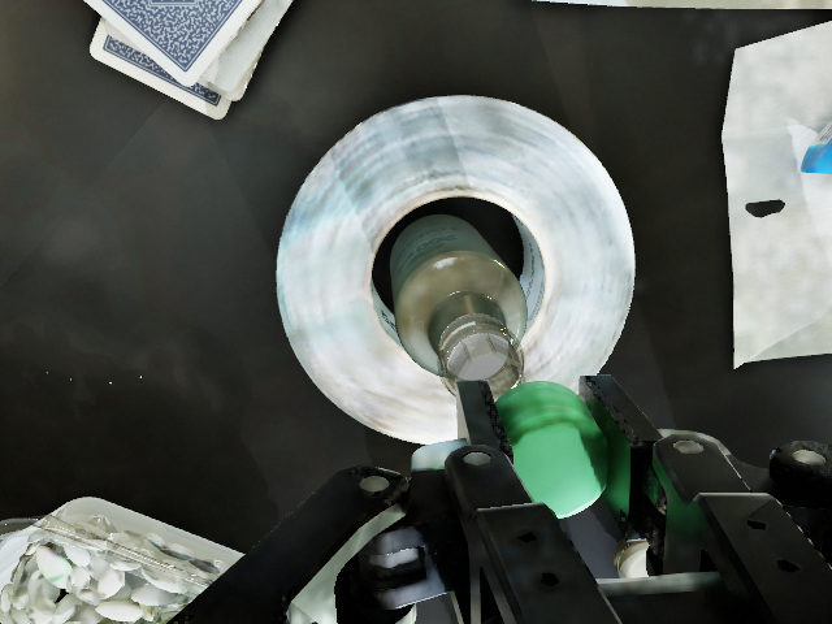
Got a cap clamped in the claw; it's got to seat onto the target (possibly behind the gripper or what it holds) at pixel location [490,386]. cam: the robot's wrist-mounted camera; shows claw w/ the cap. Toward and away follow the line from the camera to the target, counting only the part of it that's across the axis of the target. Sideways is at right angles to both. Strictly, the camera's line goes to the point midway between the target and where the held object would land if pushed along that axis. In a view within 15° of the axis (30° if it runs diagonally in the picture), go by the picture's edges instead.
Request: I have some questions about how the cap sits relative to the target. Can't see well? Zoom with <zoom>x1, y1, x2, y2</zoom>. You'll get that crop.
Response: <zoom>360, 320, 580, 540</zoom>
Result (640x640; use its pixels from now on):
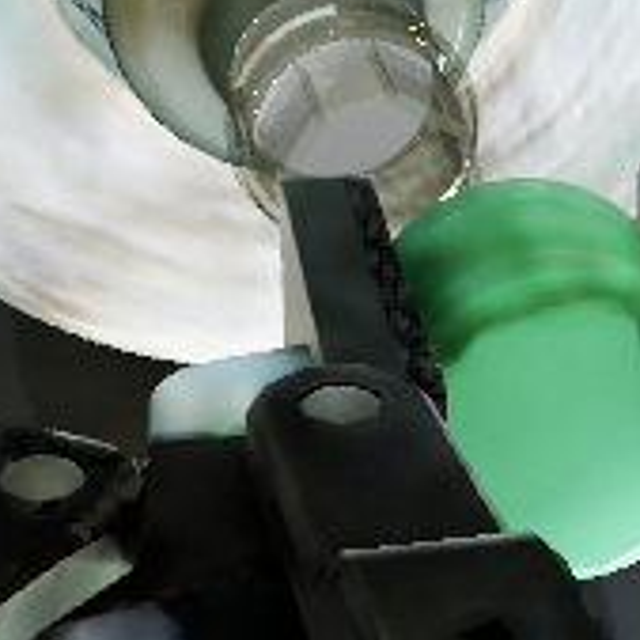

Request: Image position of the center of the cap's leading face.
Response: (514, 317)

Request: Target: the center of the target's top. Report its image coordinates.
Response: (380, 194)

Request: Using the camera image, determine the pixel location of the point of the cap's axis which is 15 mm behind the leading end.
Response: (556, 416)

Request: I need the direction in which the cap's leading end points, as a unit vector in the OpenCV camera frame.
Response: [-0.05, -0.33, 0.94]

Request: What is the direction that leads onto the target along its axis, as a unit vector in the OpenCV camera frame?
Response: [-0.06, -0.28, 0.96]

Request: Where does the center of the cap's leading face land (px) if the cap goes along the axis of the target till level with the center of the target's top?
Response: (450, 190)
